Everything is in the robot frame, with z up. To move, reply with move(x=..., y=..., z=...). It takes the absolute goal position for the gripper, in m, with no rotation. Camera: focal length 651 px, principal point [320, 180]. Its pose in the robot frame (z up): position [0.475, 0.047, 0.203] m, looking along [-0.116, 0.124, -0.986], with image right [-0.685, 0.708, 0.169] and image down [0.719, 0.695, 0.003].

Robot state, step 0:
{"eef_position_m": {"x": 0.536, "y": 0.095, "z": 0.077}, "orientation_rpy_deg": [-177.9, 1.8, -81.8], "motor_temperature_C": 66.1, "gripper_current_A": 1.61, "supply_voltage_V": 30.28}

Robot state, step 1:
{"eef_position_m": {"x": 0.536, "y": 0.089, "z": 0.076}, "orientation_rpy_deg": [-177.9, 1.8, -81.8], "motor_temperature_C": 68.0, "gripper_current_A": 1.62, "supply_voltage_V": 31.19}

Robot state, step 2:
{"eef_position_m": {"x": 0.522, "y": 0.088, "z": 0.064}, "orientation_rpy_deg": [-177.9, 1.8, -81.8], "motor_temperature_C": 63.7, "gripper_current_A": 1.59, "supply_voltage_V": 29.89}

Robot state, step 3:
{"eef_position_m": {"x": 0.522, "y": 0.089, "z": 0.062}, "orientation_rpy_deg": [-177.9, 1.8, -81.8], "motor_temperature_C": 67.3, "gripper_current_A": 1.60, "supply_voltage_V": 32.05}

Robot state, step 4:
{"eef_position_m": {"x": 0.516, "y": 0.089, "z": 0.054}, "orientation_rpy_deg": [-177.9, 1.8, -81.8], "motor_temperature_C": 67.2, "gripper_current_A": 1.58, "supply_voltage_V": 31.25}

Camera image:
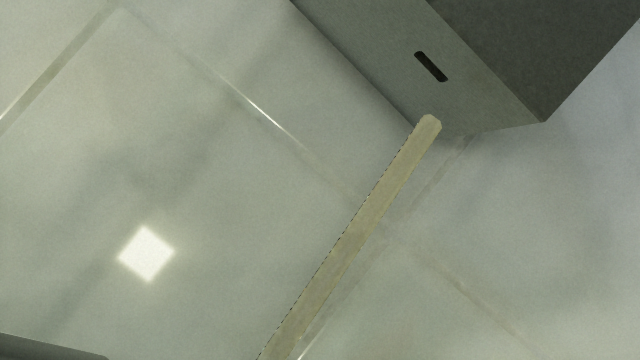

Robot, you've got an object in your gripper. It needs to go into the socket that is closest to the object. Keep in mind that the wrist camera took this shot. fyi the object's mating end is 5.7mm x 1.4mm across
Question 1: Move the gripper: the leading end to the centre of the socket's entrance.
move(x=0.507, y=0.080, z=0.052)
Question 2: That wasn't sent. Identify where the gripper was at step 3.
{"x": 0.522, "y": 0.089, "z": 0.062}
